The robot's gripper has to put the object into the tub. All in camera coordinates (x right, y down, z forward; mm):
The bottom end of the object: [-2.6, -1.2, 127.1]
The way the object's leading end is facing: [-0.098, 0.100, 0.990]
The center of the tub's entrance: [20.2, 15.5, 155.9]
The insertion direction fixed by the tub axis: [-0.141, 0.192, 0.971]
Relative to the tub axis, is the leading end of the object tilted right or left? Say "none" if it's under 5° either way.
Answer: none

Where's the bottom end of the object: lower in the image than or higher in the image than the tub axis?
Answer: Higher

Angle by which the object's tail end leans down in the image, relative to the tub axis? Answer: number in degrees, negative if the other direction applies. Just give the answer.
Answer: 5

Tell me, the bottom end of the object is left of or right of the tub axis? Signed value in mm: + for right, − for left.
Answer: -27
